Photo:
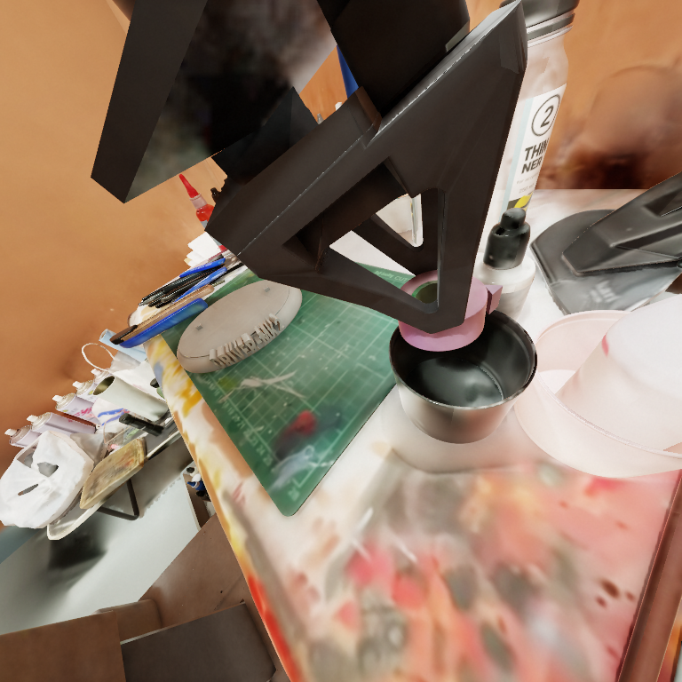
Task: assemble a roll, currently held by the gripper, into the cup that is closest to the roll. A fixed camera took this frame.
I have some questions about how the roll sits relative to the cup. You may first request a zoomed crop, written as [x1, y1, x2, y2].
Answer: [380, 220, 630, 470]
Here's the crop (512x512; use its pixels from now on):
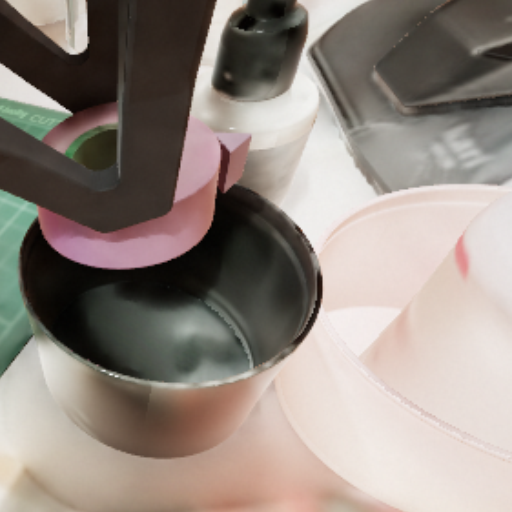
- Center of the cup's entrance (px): (153, 259)
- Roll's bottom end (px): (119, 207)
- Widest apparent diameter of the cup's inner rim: 296 px
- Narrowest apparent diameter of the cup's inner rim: 210 px
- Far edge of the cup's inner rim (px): (158, 169)
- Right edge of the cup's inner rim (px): (316, 271)
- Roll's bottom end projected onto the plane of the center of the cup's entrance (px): (119, 211)
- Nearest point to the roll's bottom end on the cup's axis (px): (154, 255)
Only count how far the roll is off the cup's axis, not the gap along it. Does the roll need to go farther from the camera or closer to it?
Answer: Closer to the camera, by 15.4 mm.
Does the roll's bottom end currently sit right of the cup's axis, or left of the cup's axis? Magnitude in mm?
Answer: Left, 8.7 mm
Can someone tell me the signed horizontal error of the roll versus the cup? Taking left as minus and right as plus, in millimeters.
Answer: -8.7 mm
